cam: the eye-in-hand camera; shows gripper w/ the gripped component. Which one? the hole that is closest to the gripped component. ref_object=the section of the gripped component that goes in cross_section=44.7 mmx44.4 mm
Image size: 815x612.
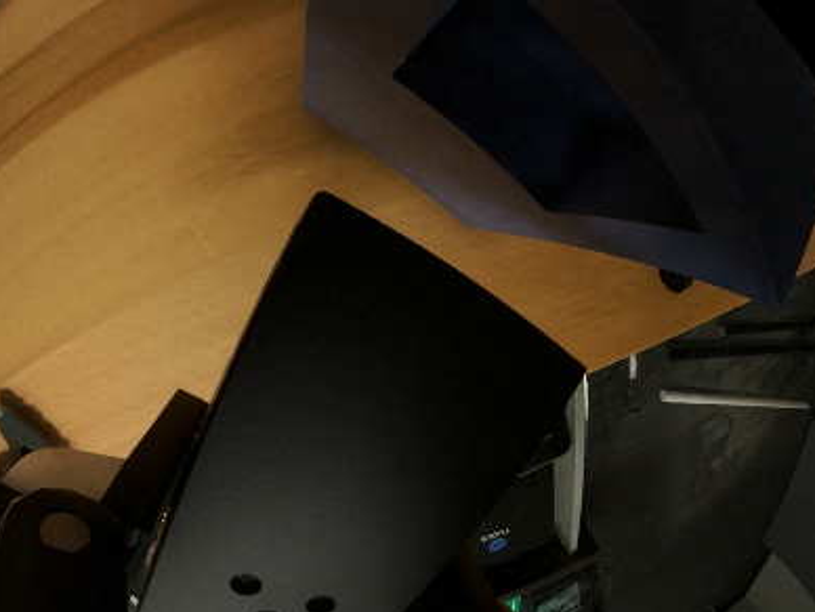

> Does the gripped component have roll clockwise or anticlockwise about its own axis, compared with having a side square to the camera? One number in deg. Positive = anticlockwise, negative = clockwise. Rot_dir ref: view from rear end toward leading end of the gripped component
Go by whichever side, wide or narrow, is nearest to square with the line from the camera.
-19
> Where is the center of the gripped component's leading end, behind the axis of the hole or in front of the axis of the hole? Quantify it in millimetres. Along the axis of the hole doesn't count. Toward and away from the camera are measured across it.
In front, 0.8 mm
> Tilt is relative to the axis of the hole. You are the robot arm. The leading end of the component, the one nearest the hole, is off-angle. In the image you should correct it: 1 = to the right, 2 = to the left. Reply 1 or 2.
1
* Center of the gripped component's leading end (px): (426, 268)
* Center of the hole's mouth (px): (531, 126)
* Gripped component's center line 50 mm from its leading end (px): (292, 496)
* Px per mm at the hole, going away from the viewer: 2.5
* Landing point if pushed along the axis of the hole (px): (532, 125)
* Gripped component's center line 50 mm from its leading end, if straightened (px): (269, 479)
